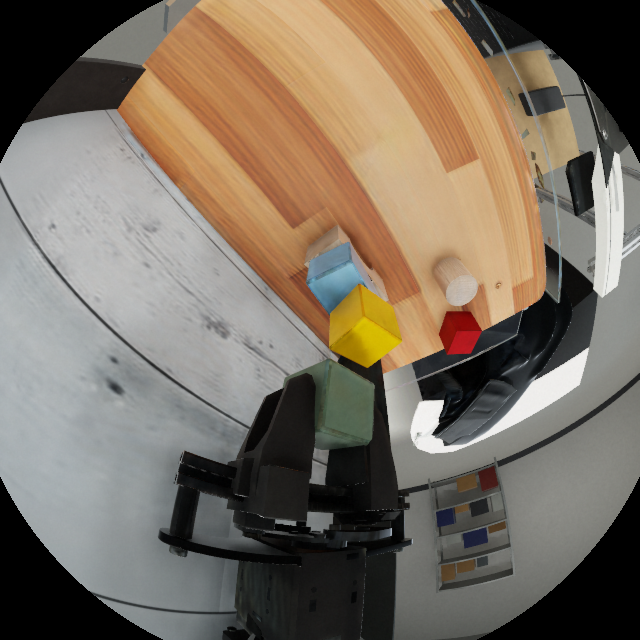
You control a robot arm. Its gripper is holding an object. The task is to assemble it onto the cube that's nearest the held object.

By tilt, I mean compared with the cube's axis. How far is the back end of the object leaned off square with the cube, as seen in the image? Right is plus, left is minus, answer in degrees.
-5.5°
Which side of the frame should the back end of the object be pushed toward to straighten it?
Right
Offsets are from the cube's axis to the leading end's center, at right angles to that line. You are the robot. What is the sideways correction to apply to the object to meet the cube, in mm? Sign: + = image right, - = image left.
+18.4 mm
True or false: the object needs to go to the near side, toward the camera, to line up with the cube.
False
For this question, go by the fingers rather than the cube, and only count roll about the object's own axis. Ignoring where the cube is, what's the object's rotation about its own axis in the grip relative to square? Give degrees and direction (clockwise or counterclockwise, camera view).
6.5° clockwise
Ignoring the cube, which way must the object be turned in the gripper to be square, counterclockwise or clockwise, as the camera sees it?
It must be turned counterclockwise in the gripper.
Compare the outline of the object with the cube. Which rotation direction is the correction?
Counterclockwise
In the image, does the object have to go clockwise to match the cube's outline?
No.
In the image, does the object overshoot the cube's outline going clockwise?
Yes.
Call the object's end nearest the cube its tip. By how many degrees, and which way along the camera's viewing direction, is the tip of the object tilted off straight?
9.0° toward the camera
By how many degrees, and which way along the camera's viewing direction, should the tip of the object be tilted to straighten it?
9.0° away from the camera
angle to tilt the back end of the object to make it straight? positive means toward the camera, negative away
+9.0°
